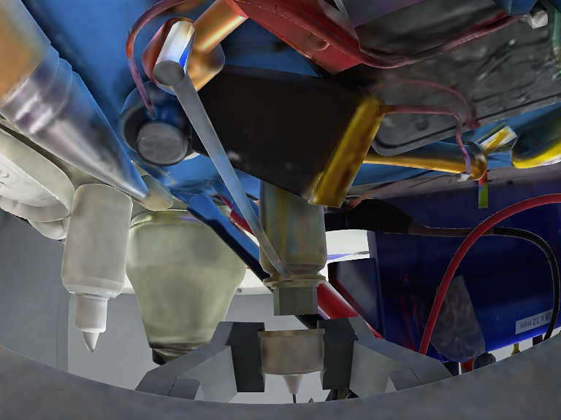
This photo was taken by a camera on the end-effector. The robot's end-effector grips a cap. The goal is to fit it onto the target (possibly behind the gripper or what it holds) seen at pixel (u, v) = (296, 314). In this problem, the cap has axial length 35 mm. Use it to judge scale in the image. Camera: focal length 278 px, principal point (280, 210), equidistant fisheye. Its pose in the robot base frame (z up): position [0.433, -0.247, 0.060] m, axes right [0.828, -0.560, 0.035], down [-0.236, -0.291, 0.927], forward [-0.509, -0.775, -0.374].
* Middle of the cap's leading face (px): (291, 330)
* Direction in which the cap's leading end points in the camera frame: [-0.04, -0.90, 0.44]
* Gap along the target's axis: 4.8 mm
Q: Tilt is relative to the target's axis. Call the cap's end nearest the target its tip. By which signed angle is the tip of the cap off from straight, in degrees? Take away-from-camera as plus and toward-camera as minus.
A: +4°
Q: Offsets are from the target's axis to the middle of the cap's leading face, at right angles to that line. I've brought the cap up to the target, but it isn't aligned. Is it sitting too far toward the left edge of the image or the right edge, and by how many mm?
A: The left edge, 1.7 mm
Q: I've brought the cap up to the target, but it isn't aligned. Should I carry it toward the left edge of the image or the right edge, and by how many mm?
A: The right edge, 1.7 mm
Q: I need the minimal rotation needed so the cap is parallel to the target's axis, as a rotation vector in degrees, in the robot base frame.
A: [4, -3, 0]
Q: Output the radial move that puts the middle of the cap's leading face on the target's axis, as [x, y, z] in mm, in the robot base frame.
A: [-1.0, -4.8, 0.0]
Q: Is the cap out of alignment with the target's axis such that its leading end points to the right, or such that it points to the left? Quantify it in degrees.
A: 0°
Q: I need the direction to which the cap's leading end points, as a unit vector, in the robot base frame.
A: [-0.04, -0.06, -1.00]
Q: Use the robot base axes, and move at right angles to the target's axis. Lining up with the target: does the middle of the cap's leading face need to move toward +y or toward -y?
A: -y
